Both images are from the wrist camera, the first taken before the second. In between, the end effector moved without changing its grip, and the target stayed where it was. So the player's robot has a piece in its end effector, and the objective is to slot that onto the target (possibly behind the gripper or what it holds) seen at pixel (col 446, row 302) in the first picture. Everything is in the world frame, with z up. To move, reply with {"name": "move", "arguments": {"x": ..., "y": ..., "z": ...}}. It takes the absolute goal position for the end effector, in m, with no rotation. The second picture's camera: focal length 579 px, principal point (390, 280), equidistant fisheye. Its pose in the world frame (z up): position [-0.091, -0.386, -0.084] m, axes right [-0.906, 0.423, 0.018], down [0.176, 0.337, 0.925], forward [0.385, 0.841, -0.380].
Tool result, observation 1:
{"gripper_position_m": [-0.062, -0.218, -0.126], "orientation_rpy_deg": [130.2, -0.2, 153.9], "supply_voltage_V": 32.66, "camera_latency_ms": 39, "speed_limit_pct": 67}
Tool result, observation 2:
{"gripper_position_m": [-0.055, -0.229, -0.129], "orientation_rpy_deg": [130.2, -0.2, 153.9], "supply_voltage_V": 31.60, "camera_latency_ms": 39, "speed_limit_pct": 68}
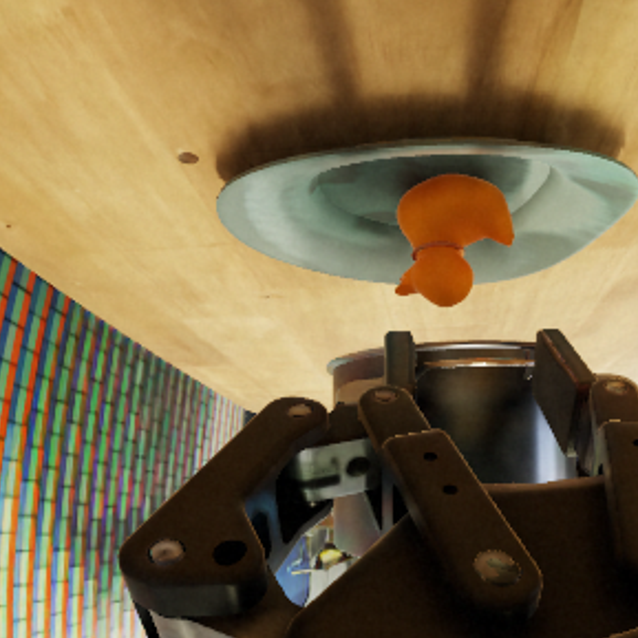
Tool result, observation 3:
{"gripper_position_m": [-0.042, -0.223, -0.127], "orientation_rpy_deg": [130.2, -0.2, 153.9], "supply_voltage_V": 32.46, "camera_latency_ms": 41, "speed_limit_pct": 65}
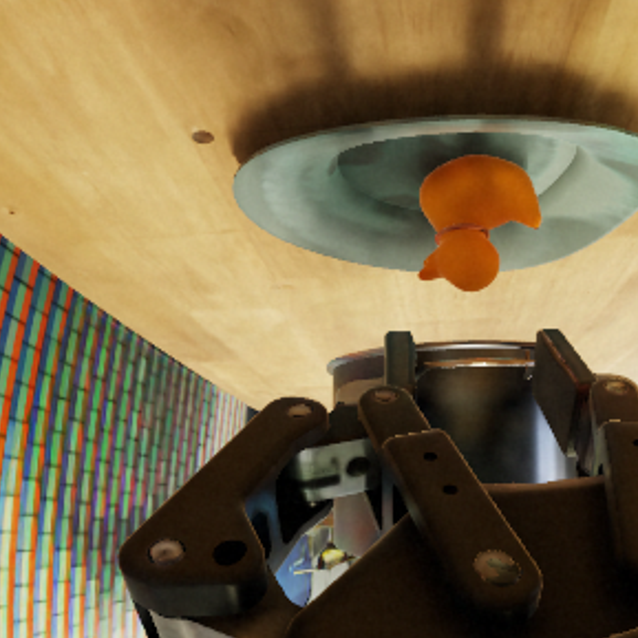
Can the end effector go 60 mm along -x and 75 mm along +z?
{"name": "move", "arguments": {"x": -0.102, "y": -0.223, "z": -0.052}}

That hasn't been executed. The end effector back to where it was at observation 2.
{"name": "move", "arguments": {"x": -0.055, "y": -0.229, "z": -0.129}}
